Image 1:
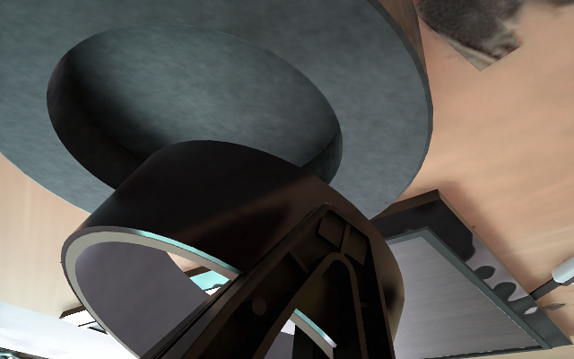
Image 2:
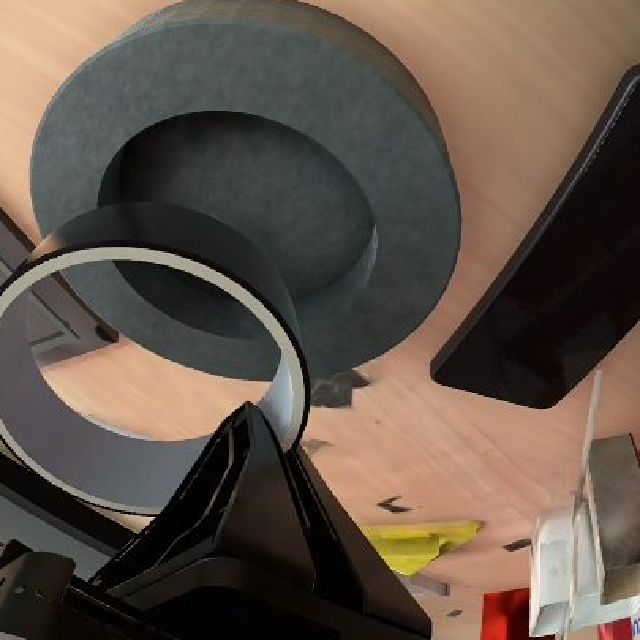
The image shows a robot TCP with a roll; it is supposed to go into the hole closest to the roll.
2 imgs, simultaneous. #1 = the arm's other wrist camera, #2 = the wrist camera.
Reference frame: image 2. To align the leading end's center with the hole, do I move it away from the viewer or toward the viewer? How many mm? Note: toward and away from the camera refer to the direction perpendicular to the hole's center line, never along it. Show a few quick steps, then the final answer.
Image 2: leading end at [150, 342], hole at [231, 242]
Image 1: leading end at [258, 259], hole at [199, 147]
Let g be the gap along the axis, d the offset away from image 2's camera, and s the offset to the right in image 2
s ≈ -11.5 mm
In image 2 it looks 35.0 mm out along the axis: 0.65 g + 0.76 d + 0.04 s = 35.0
In image 1 it looks 24.1 mm across the axis (right is positive): 1.0 d - 0.06 s = 24.1
Solving: g = 27.2 mm, d = 23.4 mm
Answer: Toward, 23.4 mm

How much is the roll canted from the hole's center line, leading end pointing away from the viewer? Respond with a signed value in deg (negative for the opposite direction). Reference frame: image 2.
21

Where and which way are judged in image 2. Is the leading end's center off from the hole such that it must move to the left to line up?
No

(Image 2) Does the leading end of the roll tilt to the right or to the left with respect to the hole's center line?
Left
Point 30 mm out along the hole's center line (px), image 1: [177, 235]
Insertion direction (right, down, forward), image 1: [0.07, -0.81, 0.58]
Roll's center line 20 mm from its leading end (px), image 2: [140, 380]
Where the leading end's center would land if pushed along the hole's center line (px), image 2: [176, 280]
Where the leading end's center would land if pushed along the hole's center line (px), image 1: [267, 183]

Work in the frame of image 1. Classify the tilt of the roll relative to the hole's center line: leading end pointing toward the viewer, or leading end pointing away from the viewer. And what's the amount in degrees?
Away, 6°

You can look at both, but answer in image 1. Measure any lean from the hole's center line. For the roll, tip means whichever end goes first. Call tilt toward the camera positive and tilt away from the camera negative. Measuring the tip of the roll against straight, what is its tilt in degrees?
-6°
